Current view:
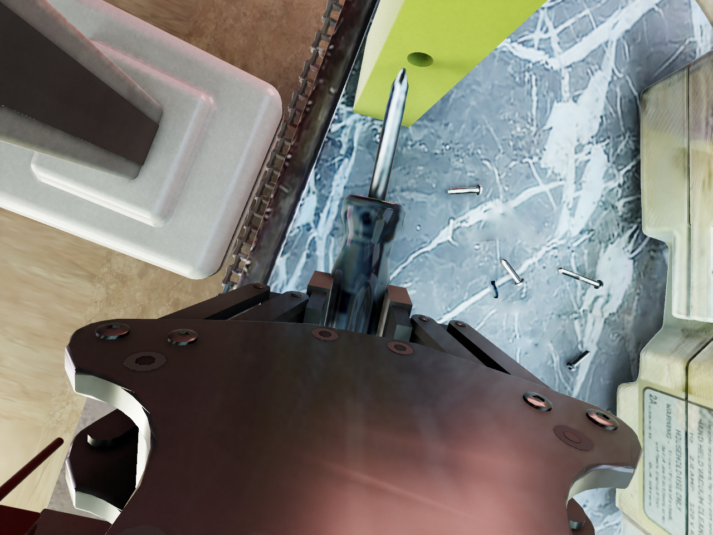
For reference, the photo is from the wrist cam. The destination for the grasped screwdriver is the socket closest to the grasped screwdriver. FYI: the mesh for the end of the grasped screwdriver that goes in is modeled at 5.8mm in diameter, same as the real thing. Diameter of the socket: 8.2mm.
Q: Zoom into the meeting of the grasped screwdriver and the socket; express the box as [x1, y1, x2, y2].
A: [330, 30, 460, 160]
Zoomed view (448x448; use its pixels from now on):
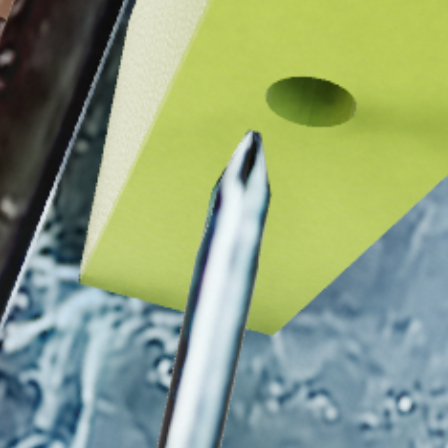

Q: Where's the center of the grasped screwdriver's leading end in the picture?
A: [253, 132]

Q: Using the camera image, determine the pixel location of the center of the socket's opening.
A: [310, 102]

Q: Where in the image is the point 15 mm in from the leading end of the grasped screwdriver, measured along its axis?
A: [217, 308]

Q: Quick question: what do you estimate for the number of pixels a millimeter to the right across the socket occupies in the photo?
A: 11.4

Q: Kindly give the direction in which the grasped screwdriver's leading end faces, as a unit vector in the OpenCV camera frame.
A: [0.20, -0.96, -0.18]

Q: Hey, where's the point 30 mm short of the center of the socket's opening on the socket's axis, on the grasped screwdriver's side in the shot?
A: [239, 446]

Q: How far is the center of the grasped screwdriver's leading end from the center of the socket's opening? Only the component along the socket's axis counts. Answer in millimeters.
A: 3 mm

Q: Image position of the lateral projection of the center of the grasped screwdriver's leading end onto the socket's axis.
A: [304, 132]

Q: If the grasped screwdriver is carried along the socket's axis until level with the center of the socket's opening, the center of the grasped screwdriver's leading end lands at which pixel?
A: [259, 103]

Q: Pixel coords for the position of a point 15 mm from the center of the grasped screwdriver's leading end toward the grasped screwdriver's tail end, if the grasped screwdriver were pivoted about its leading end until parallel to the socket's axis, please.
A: [219, 302]

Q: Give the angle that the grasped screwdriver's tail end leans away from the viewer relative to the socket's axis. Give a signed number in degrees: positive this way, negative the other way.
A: 7

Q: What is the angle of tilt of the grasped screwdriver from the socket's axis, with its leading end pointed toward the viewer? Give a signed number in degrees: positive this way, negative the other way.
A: 7

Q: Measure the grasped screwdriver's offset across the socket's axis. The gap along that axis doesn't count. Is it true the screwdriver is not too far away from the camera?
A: No

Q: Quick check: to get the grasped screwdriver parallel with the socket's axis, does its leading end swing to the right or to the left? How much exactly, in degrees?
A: 0°
